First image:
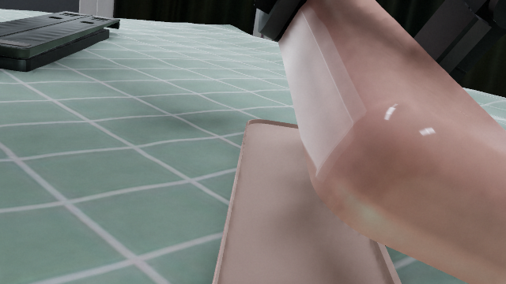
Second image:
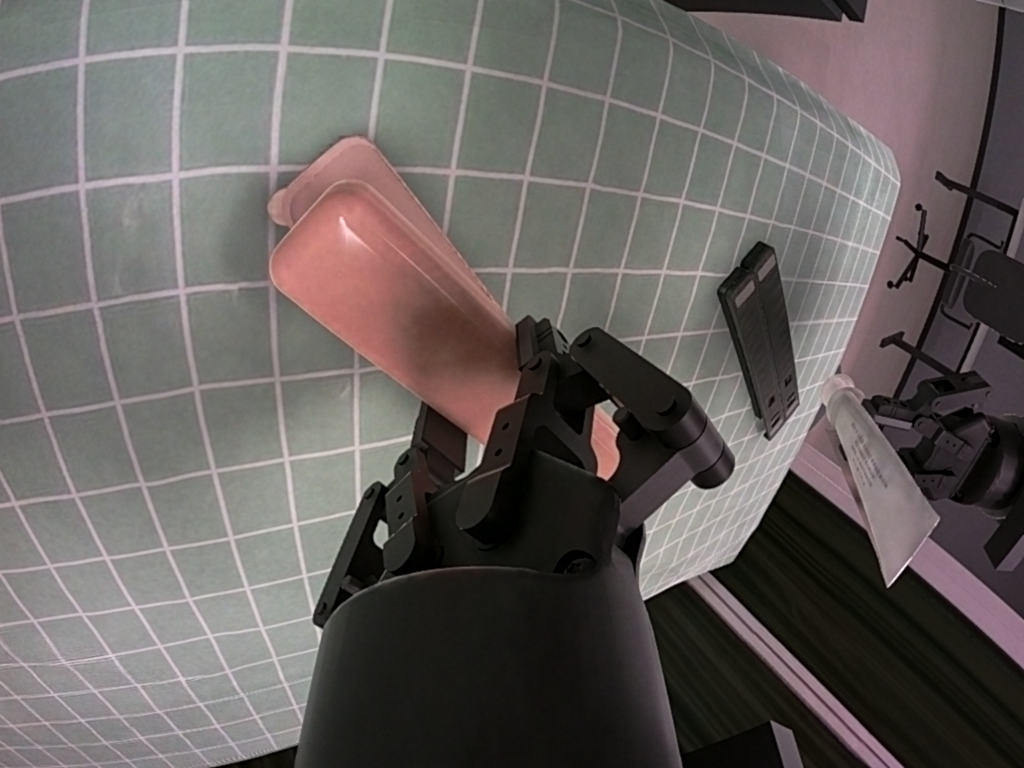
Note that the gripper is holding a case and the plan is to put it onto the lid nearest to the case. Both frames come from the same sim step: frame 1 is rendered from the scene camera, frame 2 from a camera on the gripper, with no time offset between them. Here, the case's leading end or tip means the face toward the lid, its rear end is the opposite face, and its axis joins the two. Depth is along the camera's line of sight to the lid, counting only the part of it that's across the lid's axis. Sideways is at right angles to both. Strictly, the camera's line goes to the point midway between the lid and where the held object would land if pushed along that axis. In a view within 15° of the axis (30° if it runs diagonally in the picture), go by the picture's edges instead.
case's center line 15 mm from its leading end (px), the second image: (491, 390)
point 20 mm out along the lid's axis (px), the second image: (463, 335)
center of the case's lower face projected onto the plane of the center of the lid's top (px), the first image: (308, 190)
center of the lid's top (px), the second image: (445, 317)
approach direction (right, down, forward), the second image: [-0.50, -0.50, 0.71]
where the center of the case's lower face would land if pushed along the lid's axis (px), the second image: (445, 323)
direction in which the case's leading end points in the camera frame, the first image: [-0.50, 0.77, 0.40]
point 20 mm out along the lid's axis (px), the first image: (313, 138)
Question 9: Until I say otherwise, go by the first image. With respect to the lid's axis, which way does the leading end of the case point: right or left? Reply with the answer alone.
left
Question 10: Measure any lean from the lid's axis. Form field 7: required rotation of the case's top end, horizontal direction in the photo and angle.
Left, 22.8°
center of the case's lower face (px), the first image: (332, 66)
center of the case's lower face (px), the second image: (488, 367)
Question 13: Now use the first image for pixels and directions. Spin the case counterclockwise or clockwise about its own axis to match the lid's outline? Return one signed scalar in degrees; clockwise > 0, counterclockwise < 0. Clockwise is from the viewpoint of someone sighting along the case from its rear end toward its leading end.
7.9
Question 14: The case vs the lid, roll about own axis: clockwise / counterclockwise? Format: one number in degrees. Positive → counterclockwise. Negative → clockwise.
7.9
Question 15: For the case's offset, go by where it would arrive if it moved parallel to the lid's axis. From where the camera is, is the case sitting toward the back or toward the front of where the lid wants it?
back
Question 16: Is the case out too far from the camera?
Yes
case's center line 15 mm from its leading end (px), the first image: (358, 27)
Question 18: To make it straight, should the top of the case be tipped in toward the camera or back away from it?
It should be tipped 6.6 degrees back away from the camera.
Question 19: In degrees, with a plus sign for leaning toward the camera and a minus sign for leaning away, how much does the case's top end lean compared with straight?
+6.6°
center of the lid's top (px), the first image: (303, 192)
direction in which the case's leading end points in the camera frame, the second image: [-0.12, -0.63, 0.77]
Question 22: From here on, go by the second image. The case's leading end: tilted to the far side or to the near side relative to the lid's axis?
far side
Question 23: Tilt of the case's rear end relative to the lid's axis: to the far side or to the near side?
near side
